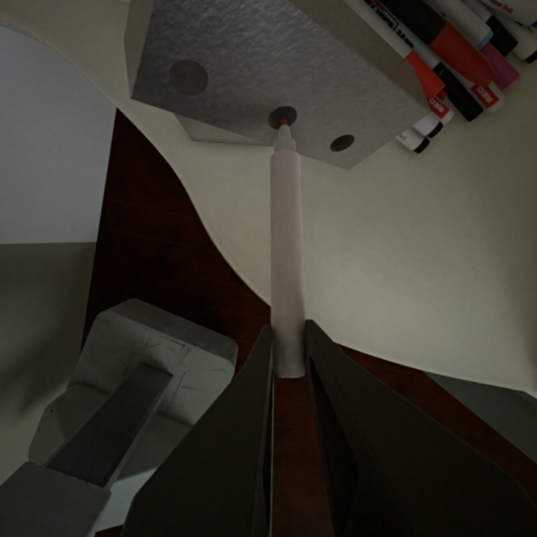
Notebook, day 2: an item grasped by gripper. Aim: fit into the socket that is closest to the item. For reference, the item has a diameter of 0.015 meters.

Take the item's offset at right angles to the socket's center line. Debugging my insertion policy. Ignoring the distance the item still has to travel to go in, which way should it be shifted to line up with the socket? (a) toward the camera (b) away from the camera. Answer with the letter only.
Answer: b

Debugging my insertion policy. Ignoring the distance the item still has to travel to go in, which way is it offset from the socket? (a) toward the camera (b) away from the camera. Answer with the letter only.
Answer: a

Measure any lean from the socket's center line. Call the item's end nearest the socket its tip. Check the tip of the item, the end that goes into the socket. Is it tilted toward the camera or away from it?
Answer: Away from it

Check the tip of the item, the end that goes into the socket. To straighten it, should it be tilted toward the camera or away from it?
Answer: Toward the camera
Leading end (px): (284, 118)
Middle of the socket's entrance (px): (282, 118)
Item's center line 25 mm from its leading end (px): (284, 162)
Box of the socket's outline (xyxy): [267, 105, 297, 129]
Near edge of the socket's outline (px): (279, 107)
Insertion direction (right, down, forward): [-0.20, -0.96, 0.21]
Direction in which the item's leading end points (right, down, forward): [0.00, -0.98, 0.22]
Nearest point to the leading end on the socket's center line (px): (283, 123)
